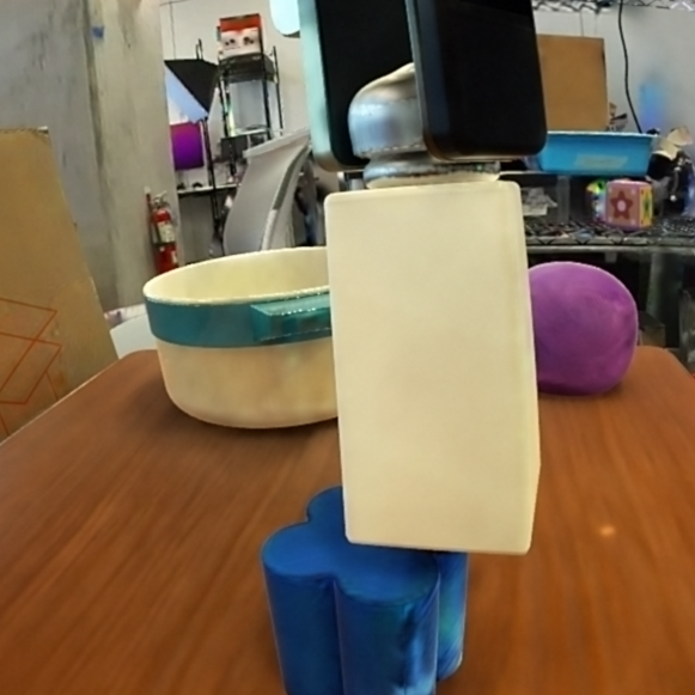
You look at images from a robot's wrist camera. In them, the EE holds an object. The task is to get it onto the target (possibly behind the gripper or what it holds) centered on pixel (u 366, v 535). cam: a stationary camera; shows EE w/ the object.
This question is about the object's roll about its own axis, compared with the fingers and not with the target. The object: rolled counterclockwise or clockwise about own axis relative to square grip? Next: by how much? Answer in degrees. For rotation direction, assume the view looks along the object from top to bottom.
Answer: 34° counterclockwise
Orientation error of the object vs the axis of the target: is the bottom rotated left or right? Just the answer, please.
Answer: right
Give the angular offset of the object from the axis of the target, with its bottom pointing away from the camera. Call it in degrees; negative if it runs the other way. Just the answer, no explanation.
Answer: -4
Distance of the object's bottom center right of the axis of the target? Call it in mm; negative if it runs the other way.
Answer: 17.0
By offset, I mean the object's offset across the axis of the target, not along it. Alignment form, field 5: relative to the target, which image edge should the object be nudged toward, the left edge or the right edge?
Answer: Left edge
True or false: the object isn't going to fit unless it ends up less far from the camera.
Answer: False
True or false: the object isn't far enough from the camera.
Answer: True
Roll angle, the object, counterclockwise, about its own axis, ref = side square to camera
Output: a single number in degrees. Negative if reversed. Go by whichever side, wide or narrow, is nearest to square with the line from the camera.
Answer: -11
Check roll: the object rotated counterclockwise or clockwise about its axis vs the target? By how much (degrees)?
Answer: 11° counterclockwise
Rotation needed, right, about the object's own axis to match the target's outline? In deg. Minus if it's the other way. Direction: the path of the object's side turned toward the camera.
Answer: -11
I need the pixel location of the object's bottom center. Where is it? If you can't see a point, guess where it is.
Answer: (452, 503)
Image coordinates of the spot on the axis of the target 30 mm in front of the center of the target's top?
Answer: (358, 398)
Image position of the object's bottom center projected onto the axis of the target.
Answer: (364, 498)
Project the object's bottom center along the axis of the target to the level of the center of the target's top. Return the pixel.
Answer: (451, 541)
